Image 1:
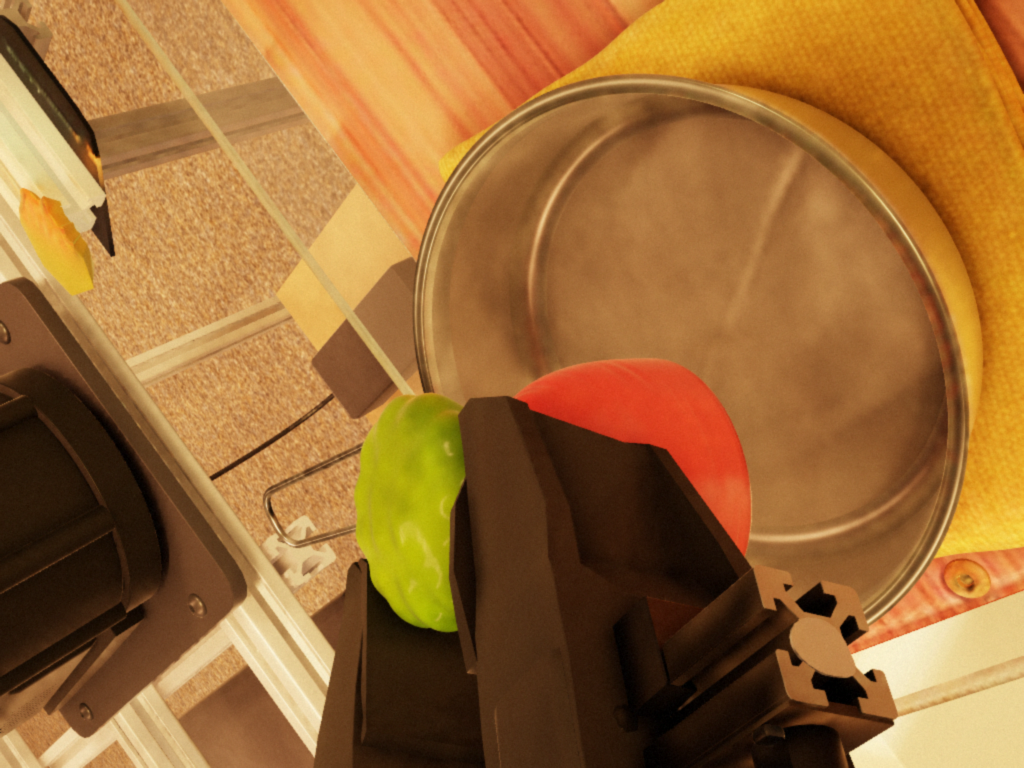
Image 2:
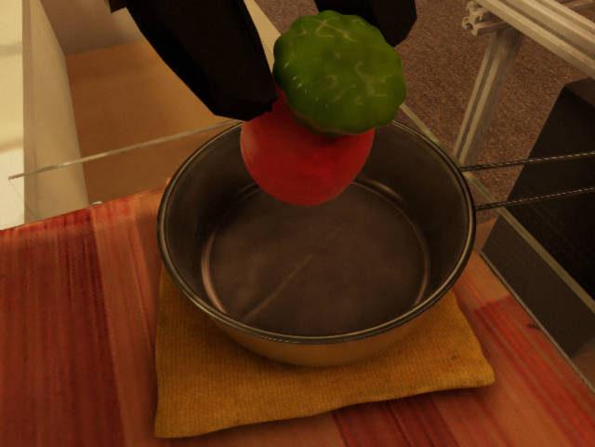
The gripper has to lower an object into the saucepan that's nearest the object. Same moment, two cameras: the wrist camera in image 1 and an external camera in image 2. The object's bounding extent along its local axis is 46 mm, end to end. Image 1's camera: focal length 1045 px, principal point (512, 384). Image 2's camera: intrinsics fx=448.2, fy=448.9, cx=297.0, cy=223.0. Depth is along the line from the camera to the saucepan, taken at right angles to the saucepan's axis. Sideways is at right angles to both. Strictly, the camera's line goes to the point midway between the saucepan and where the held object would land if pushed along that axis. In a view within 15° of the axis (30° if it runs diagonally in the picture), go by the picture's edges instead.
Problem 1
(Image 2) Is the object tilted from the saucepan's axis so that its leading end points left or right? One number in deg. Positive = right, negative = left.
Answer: -14
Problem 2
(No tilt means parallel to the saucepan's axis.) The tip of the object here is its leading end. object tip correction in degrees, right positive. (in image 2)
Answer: 14
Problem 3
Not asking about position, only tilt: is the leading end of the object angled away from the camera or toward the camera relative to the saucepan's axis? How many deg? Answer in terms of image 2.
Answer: 22° away
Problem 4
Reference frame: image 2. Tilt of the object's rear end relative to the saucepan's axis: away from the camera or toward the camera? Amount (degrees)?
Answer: 22° toward
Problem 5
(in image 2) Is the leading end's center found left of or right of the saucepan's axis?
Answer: left
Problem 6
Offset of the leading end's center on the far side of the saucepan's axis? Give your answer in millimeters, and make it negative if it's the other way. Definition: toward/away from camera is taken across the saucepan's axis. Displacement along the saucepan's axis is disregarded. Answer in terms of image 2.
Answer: 10.0
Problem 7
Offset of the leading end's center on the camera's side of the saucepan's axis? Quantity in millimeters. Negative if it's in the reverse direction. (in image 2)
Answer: -10.0
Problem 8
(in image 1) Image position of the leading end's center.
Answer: (662, 485)
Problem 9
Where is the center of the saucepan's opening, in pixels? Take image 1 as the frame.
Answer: (650, 397)
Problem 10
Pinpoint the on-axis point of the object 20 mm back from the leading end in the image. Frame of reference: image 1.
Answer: (552, 499)
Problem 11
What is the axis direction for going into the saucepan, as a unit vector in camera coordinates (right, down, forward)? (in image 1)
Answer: [0.59, -0.38, 0.71]
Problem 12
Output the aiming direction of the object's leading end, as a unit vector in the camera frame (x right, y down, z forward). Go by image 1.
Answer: [0.83, -0.04, 0.56]
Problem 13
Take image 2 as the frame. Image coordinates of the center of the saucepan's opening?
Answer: (314, 197)
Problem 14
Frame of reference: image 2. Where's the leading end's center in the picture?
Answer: (298, 149)
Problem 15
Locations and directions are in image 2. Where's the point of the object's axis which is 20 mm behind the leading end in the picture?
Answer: (315, 114)
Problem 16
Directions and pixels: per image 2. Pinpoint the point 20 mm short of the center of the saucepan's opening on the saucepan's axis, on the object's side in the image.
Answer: (315, 147)
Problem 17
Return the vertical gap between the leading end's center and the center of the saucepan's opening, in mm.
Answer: 11.0
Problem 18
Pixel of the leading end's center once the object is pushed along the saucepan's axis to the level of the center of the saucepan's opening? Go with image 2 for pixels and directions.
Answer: (299, 175)
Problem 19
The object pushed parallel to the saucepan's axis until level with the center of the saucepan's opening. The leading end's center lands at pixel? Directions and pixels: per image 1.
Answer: (697, 453)
